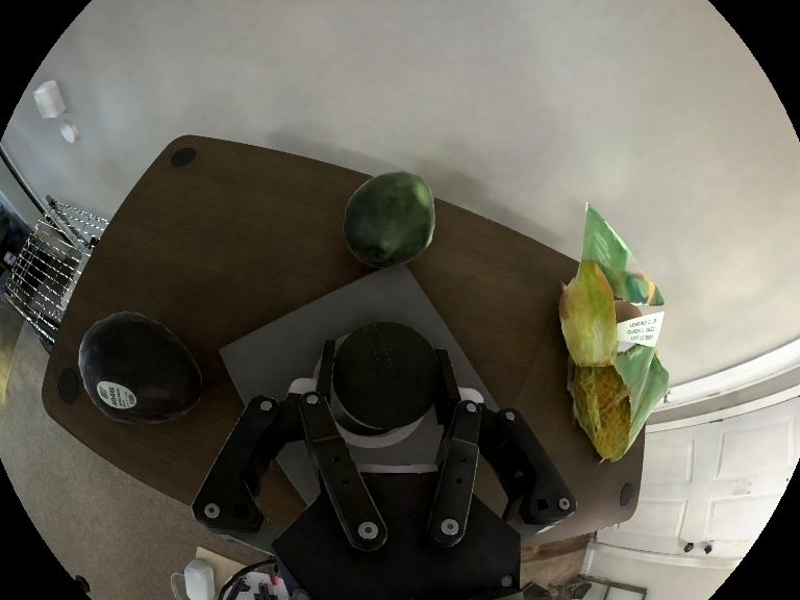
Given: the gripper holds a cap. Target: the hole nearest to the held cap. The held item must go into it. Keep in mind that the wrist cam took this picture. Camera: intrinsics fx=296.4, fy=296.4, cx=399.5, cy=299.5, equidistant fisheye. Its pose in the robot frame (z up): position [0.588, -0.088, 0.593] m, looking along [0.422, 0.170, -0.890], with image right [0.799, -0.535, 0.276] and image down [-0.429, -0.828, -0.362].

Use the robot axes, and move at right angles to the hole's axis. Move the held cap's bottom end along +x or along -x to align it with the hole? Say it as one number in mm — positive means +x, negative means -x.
-6
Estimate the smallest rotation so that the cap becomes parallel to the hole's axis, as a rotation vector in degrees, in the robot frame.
[5, 3, 0]
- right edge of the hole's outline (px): [420, 389]
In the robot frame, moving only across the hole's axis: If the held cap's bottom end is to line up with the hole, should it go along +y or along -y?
-y
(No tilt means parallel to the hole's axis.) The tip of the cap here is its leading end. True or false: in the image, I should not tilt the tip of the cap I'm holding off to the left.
False
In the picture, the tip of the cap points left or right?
right
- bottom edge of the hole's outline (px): [372, 438]
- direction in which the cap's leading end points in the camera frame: [-0.19, 0.42, 0.89]
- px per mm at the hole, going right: 1.7
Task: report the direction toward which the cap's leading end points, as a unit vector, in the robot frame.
[0.04, -0.09, -0.99]
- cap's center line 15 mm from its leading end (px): [386, 375]
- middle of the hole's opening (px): [373, 388]
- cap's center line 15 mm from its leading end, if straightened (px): [388, 377]
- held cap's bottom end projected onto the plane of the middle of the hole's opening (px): [380, 381]
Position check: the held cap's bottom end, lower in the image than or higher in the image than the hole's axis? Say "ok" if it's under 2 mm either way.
higher
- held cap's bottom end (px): [382, 380]
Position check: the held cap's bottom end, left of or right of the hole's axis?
right
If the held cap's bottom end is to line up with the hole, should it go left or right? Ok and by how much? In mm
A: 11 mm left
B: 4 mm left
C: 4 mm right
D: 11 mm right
B
